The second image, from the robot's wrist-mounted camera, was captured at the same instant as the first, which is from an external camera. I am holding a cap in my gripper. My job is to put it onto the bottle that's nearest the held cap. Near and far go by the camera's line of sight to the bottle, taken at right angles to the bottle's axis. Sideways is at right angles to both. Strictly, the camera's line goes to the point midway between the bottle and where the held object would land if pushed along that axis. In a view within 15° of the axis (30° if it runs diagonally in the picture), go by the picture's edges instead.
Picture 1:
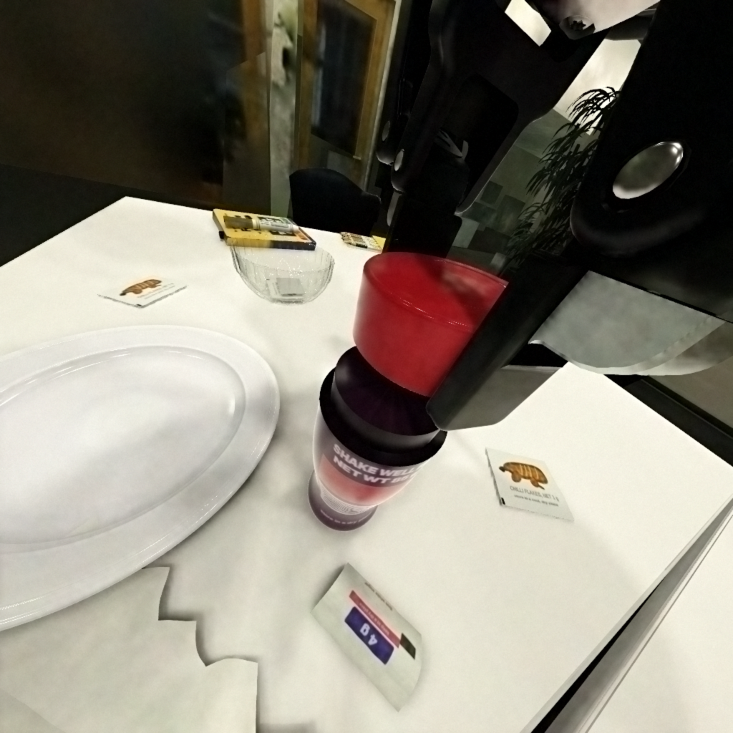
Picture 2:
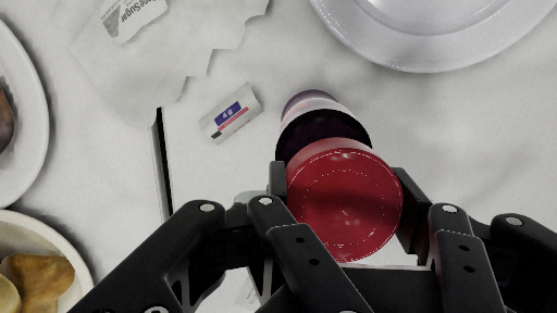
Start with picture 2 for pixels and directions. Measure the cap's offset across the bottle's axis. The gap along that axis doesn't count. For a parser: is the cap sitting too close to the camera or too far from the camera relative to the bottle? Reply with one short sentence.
It is too far from the camera.
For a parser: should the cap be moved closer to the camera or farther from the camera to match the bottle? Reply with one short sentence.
It should be moved closer to the camera.
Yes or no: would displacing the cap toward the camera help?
Yes
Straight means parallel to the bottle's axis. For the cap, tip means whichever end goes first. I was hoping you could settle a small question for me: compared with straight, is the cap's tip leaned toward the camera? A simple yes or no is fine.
No
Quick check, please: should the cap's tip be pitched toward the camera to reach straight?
Yes
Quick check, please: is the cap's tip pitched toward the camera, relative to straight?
No
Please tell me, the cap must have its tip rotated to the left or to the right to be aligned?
To the right.
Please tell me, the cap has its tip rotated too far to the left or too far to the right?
Too far to the left.
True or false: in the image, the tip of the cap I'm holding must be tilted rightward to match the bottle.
True
